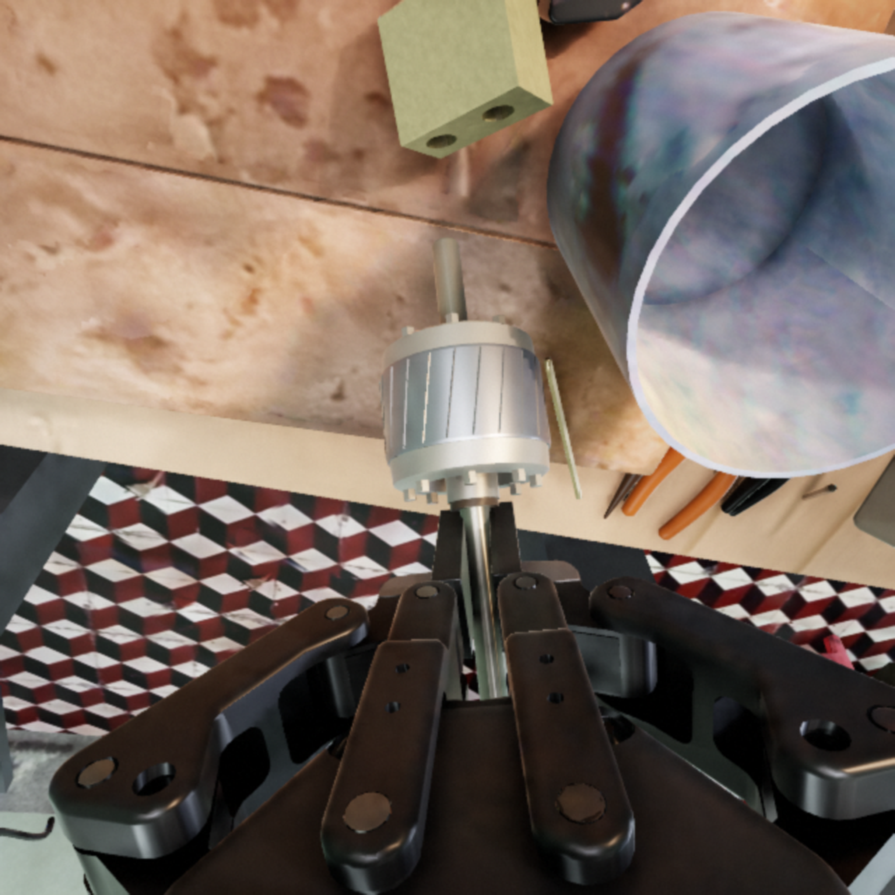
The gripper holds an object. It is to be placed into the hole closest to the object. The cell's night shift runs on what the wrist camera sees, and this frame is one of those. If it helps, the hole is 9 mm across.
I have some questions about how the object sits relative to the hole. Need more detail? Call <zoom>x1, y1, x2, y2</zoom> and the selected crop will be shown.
<zoom>300, 80, 550, 330</zoom>
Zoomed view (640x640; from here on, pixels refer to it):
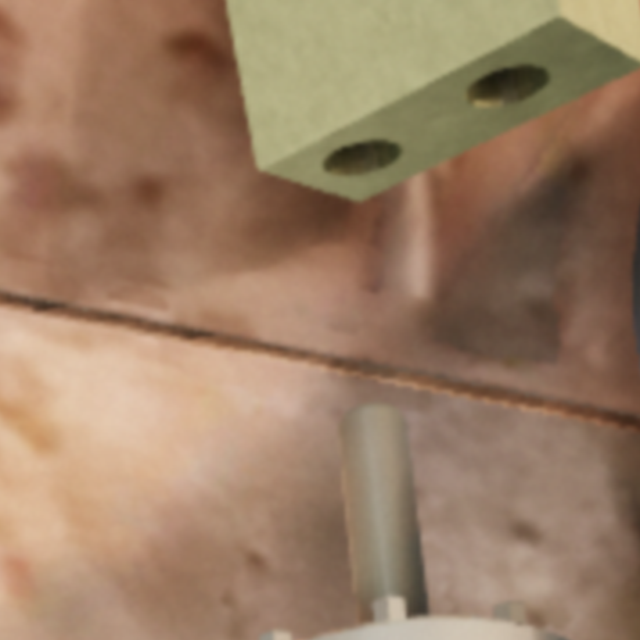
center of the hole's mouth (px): (361, 158)
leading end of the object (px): (371, 418)
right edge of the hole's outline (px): (402, 150)
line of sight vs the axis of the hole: 69°
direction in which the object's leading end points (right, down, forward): [-0.10, -0.97, 0.21]
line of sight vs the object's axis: 60°
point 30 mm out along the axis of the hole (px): (410, 426)
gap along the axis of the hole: 0.0284 m
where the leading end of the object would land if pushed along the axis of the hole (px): (325, 165)
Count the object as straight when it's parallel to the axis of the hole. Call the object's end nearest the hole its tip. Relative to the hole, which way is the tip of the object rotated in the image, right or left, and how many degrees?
Right, 3 degrees
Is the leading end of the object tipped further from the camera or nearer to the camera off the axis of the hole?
further
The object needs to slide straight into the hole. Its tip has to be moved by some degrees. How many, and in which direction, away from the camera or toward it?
17 degrees, toward the camera.
